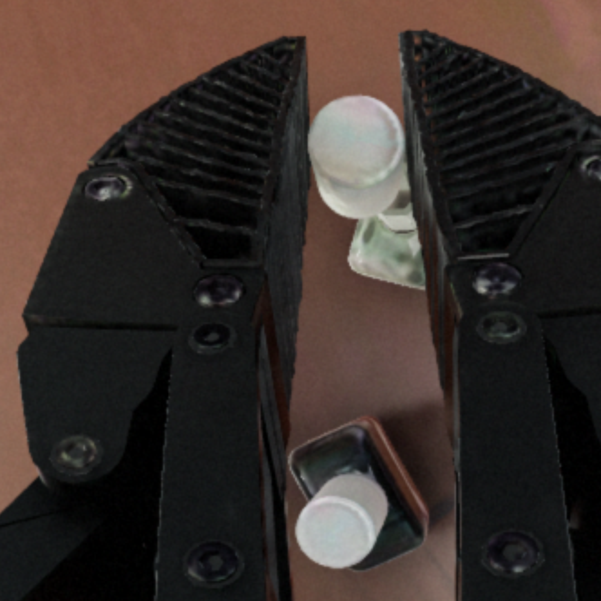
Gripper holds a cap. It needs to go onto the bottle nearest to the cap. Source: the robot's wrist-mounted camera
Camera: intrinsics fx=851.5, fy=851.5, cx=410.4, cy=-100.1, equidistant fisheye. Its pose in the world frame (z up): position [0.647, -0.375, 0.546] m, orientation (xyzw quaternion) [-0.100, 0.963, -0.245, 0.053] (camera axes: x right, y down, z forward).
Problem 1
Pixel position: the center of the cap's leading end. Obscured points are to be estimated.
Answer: x=358, y=178
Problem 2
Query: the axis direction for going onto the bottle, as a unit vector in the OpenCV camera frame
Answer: [0.05, 0.48, 0.87]
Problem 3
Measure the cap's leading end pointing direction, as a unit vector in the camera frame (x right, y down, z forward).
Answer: [-0.04, 0.51, 0.86]
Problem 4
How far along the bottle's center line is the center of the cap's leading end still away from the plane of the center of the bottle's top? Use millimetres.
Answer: Can't tell exactly from nearly end-on: about 2 to 21 mm. A look from the side would help.
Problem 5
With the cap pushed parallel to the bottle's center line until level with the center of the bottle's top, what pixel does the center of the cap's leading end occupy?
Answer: x=366, y=189
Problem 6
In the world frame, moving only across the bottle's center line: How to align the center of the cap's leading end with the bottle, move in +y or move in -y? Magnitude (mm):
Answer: 1.4 mm -y
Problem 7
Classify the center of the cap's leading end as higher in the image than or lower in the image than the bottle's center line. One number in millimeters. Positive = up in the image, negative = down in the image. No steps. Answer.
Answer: -0.1
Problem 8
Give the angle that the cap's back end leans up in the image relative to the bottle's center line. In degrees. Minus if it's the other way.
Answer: 2
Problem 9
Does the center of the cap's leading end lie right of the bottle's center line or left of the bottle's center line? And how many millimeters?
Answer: 6.0 mm left
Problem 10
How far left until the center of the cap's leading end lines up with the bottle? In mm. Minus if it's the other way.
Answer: -6.0
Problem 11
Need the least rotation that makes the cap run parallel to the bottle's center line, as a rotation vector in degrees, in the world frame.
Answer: [-3, 5, 0]
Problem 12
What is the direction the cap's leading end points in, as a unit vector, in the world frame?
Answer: [0.09, 0.05, -0.99]
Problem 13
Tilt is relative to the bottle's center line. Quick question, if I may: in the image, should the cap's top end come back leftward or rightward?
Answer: It should come back 6° leftward.
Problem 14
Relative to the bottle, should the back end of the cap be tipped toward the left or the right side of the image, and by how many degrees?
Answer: Toward the left side, 6 degrees
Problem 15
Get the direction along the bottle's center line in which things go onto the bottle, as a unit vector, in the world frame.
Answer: [0.00, 0.00, -1.00]
